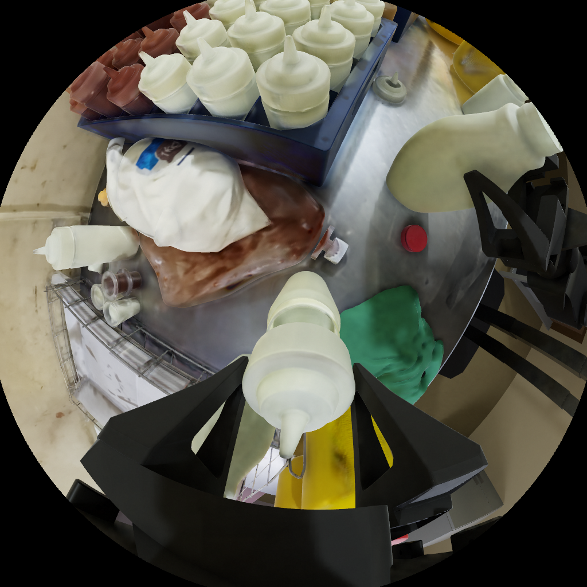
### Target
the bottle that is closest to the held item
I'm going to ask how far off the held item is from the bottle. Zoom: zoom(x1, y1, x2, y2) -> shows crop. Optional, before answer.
zoom(150, 240, 410, 500)
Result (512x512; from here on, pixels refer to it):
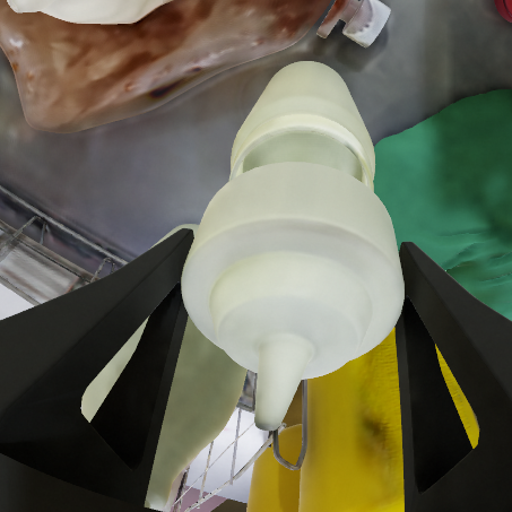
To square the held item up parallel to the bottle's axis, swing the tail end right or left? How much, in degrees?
0.5 deg right
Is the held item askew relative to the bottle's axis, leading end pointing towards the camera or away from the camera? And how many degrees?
6.7 deg towards
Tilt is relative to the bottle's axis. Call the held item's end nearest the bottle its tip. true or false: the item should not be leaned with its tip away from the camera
false
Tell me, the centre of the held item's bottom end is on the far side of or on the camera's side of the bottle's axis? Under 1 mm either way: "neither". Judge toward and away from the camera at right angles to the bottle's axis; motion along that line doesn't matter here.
far side
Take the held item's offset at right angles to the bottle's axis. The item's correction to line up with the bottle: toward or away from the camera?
Toward
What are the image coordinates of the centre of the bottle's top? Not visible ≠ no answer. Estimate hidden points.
[300, 196]
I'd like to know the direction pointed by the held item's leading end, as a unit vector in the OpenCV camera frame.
[0.08, -0.33, 0.94]
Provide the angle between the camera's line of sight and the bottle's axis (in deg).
25.1
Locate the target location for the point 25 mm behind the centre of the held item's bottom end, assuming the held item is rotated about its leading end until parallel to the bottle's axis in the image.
[292, 304]
